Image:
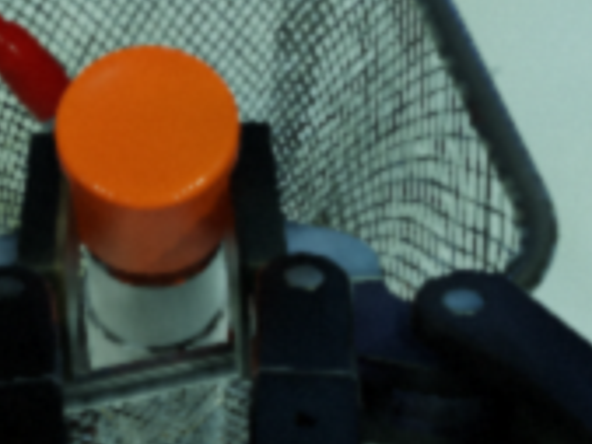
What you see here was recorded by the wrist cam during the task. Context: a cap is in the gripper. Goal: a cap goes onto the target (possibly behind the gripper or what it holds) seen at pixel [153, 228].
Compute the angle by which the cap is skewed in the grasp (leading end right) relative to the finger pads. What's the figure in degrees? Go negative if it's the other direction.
0

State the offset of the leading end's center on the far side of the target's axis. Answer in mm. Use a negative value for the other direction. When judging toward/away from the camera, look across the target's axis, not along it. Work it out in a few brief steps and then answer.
Leading end at (151, 197), target at (153, 228)
Gap along the axis ≈ 9.9 mm
Pushed straight on, it lands at (152, 231)
Its miss has a component of 2.4 px towards the camera
Scale that way ≈ 4.92 px/mm
Offset = 2.4 / 4.92 = 0.5 mm
Answer: -0.5

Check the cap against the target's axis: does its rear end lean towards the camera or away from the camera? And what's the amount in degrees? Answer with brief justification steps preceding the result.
Leading end at (151, 197)
20 mm back along its center line: (147, 139)
If it were straight, that would be at (148, 119)
The difference has a component of 18.6 px towards the camera
At about 5.31 px/mm, that's 18.6 / 5.31 = 3.5 mm
Its rear end leans asin(3.5 / 20) = 10° that way, so its leading end points away from the camera
Answer: 10° towards

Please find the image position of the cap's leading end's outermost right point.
(235, 193)

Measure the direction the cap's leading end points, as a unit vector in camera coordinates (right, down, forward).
[0.09, 0.38, 0.92]

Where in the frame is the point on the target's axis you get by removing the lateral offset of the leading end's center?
(152, 194)

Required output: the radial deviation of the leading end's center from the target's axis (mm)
0.5
